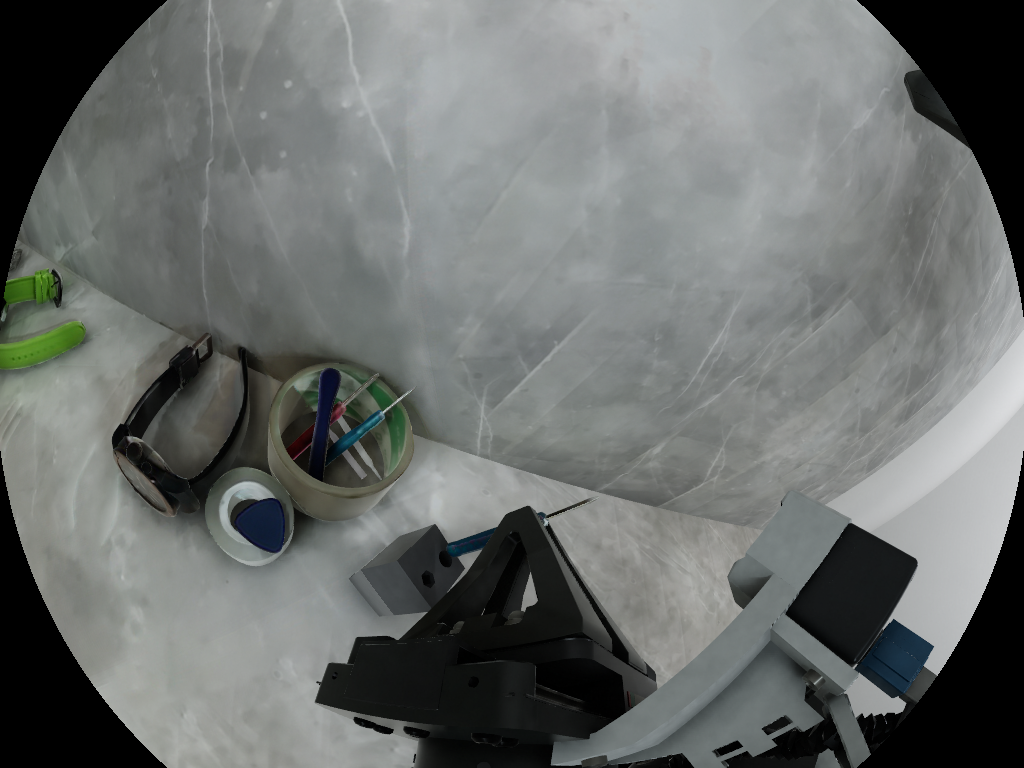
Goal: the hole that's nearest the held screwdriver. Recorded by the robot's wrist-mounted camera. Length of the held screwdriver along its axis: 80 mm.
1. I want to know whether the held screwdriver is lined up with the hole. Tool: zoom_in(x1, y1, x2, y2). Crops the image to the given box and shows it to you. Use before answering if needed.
zoom_in(420, 500, 520, 600)
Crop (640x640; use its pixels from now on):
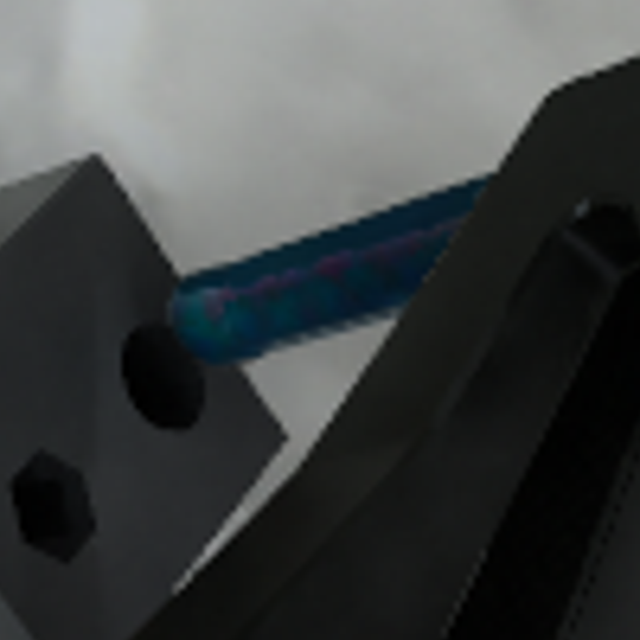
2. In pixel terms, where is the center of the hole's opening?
[163, 378]
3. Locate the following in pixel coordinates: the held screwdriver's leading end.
[187, 324]
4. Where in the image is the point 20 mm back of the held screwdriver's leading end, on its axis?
[391, 261]
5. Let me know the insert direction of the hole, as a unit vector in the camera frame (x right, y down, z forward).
[-0.81, 0.46, 0.35]
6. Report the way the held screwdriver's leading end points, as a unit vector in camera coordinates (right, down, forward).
[-0.84, 0.46, 0.30]
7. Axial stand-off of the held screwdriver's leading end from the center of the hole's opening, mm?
1.1 mm
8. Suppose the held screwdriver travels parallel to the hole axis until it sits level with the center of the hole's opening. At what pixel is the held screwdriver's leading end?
[177, 327]
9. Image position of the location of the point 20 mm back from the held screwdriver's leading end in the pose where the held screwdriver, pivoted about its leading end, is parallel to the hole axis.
[383, 266]
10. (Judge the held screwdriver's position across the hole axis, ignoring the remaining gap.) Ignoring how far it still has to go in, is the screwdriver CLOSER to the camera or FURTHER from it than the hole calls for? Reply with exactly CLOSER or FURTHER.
FURTHER
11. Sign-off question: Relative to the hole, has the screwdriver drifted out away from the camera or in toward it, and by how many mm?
Out away from the camera, 3.4 mm
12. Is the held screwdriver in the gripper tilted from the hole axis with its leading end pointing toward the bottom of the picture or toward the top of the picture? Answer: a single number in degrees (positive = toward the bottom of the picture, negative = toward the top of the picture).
+1
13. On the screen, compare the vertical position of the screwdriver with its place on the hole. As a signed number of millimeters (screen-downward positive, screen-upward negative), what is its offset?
-3.6 mm
